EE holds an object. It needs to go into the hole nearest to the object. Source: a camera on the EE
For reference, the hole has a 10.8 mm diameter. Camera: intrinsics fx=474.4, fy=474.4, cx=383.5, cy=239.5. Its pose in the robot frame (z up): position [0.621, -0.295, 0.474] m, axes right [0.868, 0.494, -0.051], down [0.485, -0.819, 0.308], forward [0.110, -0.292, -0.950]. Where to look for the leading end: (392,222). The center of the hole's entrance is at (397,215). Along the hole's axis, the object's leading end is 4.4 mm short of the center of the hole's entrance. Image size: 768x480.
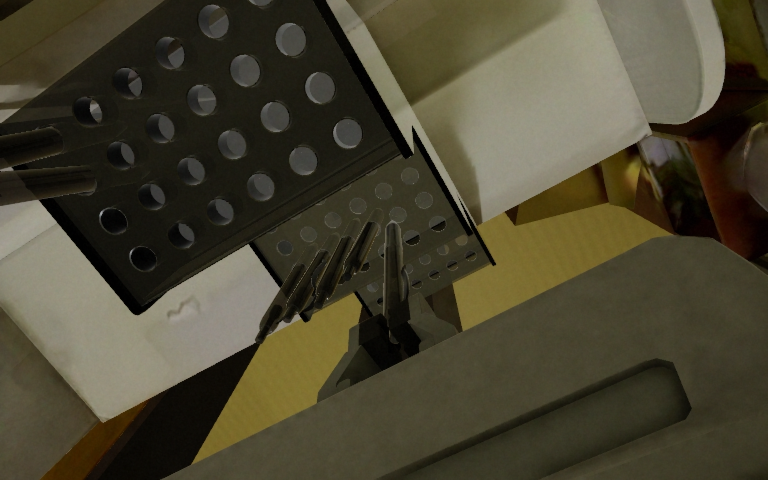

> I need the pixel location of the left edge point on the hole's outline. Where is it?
(389,214)
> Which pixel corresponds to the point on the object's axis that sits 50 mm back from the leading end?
(393,250)
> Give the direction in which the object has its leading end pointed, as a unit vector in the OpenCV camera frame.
[0.01, -0.36, 0.93]
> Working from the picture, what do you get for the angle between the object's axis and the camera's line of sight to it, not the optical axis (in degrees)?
19 deg
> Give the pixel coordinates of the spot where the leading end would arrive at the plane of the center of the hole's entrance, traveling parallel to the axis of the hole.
(392,220)
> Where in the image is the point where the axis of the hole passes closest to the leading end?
(397,217)
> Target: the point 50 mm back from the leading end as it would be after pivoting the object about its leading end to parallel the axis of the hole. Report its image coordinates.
(389,246)
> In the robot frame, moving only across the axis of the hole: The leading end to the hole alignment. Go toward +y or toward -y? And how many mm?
+y, 5 mm
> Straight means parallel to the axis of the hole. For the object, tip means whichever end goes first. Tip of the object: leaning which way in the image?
Left
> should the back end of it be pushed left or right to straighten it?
left
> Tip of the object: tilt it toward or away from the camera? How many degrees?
Away, 3°
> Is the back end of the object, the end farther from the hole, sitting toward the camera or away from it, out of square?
Away from it
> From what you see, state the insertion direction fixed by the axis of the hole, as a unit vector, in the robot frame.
[0.00, 0.00, -1.00]
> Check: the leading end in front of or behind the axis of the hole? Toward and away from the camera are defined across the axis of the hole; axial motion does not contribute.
Behind
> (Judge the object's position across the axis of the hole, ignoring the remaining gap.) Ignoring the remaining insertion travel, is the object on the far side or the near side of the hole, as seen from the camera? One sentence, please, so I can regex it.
It is on the far side.
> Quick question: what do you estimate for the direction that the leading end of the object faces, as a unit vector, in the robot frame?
[-0.06, 0.03, -1.00]
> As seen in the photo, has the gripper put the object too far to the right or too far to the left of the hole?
It has put it too far to the left.
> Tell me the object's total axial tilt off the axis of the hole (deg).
4 deg
